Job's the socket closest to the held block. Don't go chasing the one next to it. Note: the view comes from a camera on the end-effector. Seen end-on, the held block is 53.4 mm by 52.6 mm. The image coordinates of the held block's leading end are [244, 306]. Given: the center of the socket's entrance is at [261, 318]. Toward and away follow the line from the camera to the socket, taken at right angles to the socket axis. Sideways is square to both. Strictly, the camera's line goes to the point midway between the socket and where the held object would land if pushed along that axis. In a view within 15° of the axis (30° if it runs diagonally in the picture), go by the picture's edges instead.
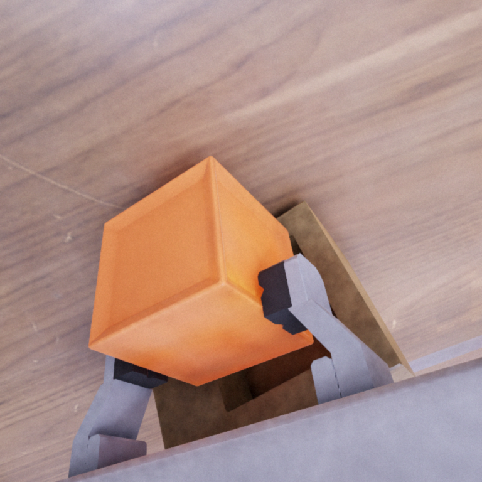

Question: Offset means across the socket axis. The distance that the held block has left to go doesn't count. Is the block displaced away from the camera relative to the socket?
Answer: Yes

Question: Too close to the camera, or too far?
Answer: Too far.

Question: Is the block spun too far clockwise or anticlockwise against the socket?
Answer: clockwise

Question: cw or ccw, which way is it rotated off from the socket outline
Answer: cw

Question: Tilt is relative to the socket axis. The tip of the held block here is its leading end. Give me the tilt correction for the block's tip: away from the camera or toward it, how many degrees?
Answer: Away from the camera, 8°

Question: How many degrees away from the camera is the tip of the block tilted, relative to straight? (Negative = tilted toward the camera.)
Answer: -8°

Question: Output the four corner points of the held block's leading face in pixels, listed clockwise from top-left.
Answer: [192, 278], [288, 230], [315, 344], [197, 387]

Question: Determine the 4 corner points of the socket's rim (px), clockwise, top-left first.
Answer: [191, 297], [292, 234], [352, 346], [226, 413]

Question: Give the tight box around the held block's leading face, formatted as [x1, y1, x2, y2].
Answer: [192, 230, 315, 387]

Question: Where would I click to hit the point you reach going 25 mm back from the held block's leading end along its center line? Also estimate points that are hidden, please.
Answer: [207, 282]

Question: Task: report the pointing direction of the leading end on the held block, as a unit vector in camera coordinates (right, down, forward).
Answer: [0.56, 0.46, 0.68]

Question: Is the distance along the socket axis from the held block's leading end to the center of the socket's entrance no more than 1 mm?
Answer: No

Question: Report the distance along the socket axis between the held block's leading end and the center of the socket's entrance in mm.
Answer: 12.4 mm

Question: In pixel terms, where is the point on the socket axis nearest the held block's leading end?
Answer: [248, 310]

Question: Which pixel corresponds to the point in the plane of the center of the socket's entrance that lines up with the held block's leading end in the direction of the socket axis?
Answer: [257, 314]
